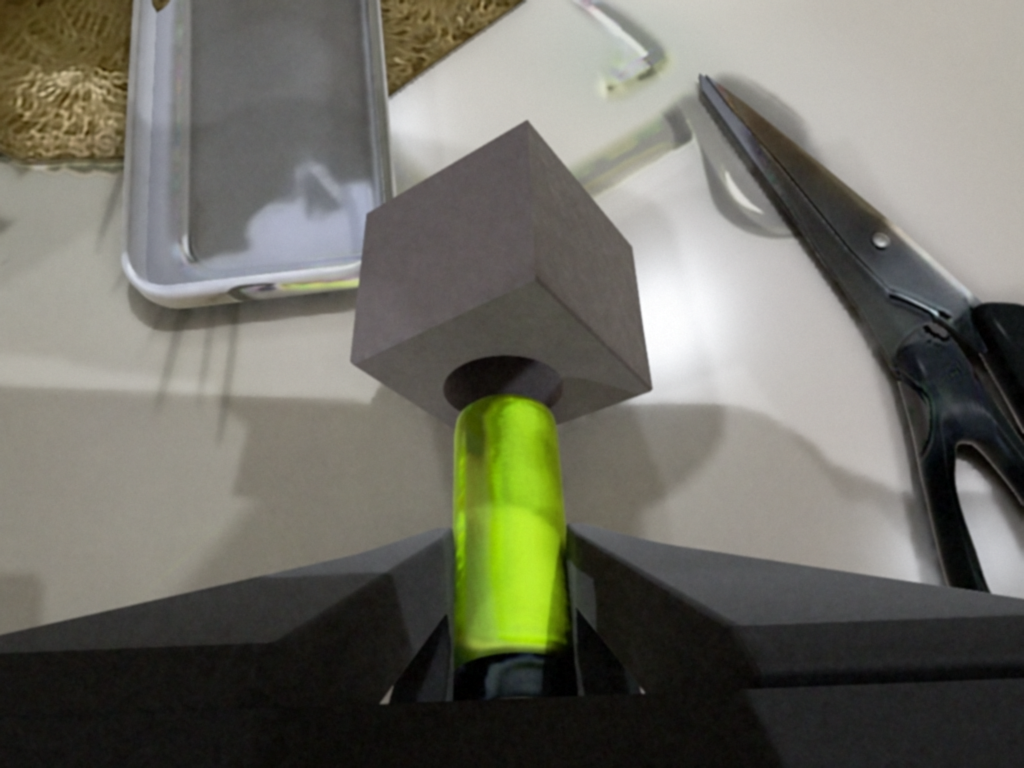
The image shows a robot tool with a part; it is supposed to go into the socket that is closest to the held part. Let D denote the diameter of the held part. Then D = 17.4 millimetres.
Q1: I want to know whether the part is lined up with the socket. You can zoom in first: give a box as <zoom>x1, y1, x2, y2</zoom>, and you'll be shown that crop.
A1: <zoom>270, 198, 840, 768</zoom>
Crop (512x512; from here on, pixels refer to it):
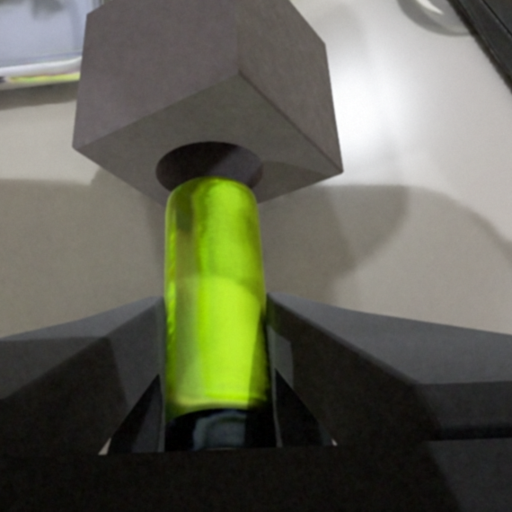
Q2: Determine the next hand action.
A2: Tilt the part's rear end 6.3 degrees away from the viewer, pivoting on its leading end. Shift the part 2.6 mm away from the viewer. Then slide it straight in.
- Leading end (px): [211, 200]
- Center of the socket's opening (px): [209, 172]
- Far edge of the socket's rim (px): [210, 200]
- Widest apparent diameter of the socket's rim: 109 px
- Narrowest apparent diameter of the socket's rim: 59 px
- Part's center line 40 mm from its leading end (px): [218, 409]
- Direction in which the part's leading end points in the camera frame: [-0.03, -0.77, 0.63]
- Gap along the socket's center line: 8.1 mm
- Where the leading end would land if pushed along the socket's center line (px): [210, 165]
